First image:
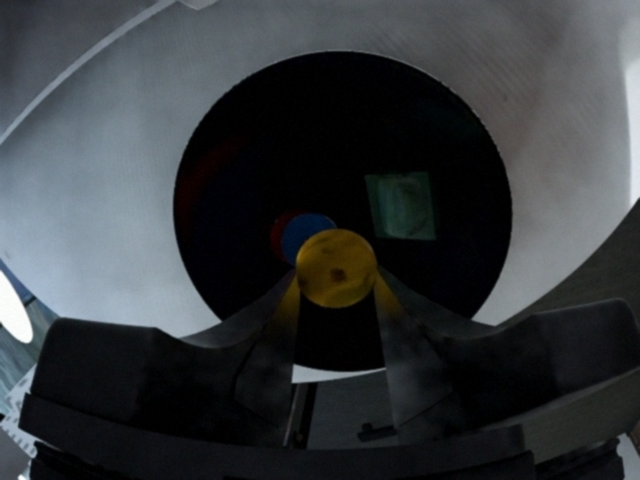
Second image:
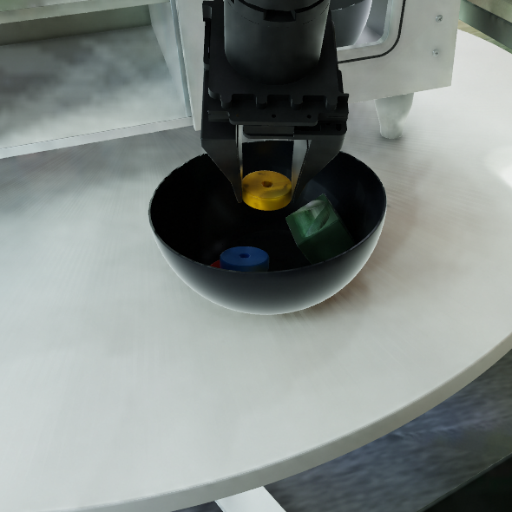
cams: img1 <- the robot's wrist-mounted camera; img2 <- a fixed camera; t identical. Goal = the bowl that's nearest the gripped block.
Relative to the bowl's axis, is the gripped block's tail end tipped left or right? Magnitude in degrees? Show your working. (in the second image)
Leading end at (266, 196)
10 mm back along its center line: (267, 184)
If it were straight, that would be at (265, 184)
The difference has a component of 1.7 px right
At about 1.42 px/mm, that's 1.7 / 1.42 = 1.2 mm
Its tail end leans asin(1.2 / 10) = 7° that way, so its leading end points left
Final answer: right, 7°
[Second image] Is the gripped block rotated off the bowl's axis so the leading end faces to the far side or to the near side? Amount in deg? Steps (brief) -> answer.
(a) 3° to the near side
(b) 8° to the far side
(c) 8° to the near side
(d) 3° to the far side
If it were straight, the gripped block would be seen about 57° from end-on
It's seen about 54° from end-on
Its tail end leans 57 - 54 = 3° to the near side, so its leading end points to the far side
Final answer: d
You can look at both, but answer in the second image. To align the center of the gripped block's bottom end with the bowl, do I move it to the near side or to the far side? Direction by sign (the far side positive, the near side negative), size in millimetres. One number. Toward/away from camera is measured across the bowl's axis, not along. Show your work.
The second image: leading end at (266, 196), bowl at (266, 195)
The first image: leading end at (335, 263), bowl at (337, 242)
Let g be the gap along the axis, d the offset away from the second image's camera, and s the offset to the right in the second image
s ≈ -0.6 mm
In the second image it looks -0.1 mm out along the axis: 0.84 g + 0.55 d = -0.1
In the first image it looks 9.7 mm out along the axis: 0.41 g - 0.9 d - 0.16 s = 9.7
Solving: g = 5.3 mm, d = -8.3 mm
Final answer: 8.3
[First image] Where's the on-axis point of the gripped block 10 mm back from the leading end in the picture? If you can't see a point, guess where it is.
(337, 275)
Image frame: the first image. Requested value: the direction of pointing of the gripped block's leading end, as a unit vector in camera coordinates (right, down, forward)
[-0.01, -0.44, 0.90]
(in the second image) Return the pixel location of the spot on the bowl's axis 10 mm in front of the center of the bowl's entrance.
(266, 184)
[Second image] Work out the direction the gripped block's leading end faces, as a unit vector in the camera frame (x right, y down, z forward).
[-0.07, 0.81, 0.58]
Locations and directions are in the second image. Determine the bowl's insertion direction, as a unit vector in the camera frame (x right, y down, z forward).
[0.05, 0.84, 0.55]
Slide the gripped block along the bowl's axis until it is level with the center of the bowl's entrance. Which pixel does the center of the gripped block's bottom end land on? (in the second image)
(266, 202)
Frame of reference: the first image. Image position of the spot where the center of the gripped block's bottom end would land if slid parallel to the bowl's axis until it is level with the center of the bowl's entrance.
(336, 258)
